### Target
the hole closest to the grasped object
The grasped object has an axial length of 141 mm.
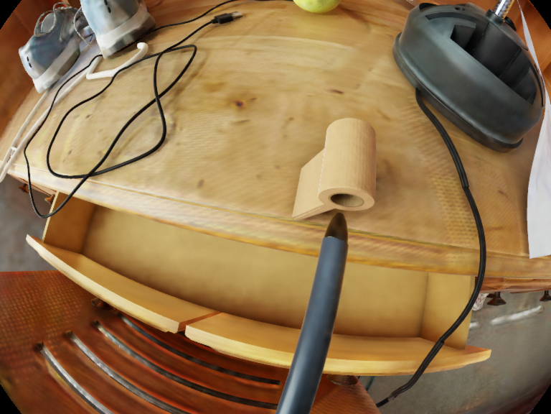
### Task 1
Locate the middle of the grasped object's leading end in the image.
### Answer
(339, 213)

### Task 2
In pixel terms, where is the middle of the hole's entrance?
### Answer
(346, 200)

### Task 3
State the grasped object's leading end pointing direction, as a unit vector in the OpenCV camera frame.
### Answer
[0.27, -0.82, 0.50]

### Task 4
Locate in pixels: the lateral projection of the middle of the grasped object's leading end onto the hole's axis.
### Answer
(345, 208)

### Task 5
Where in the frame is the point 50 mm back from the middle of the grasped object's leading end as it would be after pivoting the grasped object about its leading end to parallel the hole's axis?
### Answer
(315, 345)

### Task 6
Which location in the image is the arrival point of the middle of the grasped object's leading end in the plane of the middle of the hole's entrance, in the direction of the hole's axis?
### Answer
(340, 206)

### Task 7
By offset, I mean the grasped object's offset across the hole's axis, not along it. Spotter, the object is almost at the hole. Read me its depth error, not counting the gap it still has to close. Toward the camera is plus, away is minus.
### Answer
-6.7 mm

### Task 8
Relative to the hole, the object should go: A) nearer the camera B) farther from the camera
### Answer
A

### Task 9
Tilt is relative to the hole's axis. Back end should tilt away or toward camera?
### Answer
away

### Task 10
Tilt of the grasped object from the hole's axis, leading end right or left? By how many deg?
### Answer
right, 1°
